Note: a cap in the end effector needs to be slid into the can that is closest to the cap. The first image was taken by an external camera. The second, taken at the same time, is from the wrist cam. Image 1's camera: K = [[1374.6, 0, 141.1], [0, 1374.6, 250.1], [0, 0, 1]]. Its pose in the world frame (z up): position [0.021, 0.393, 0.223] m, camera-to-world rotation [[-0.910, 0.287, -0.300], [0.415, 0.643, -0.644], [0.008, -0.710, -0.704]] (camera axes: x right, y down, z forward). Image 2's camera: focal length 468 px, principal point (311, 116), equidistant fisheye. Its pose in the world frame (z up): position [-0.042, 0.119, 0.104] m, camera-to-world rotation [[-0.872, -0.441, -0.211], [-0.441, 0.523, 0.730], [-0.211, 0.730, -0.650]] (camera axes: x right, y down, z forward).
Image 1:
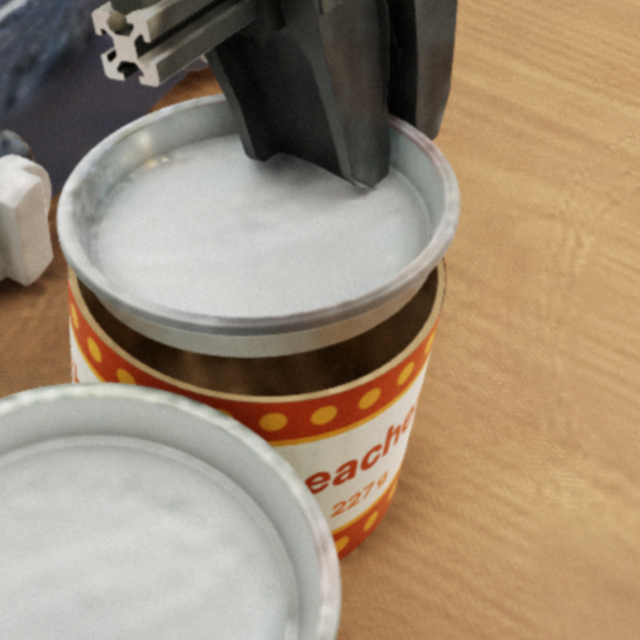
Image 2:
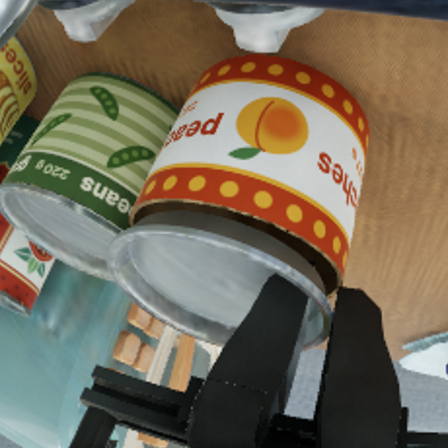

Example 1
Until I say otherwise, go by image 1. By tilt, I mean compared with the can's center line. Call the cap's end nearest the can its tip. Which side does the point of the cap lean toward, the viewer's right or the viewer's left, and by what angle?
The viewer's right, 7°
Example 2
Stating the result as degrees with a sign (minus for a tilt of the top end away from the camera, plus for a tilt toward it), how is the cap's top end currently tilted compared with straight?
-6°
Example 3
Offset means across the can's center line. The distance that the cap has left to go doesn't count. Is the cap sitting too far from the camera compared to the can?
No
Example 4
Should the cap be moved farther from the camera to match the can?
Yes
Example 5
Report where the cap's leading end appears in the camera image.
(257, 238)
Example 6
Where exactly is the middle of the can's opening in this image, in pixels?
(255, 258)
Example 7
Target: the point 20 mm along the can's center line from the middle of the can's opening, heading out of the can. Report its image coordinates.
(263, 172)
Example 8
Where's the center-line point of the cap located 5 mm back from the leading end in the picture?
(256, 215)
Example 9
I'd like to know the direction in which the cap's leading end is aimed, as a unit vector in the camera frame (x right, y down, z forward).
[0.10, 0.78, 0.61]
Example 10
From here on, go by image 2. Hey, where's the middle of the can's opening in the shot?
(232, 260)
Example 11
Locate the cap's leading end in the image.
(223, 277)
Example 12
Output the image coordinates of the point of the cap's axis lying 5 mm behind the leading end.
(218, 292)
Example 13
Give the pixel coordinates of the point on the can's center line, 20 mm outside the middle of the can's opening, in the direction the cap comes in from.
(212, 322)
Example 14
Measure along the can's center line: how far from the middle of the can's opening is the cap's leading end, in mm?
5.9 mm
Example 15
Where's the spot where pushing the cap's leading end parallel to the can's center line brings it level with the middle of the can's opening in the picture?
(229, 260)
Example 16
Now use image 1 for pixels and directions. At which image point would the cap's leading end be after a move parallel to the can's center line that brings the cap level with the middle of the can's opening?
(255, 263)
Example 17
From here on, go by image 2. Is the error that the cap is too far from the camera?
Yes
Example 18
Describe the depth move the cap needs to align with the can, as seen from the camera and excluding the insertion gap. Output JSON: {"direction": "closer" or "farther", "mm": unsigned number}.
{"direction": "closer", "mm": 0.8}
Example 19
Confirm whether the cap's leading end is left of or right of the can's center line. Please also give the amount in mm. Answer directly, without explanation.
Left, 0.8 mm
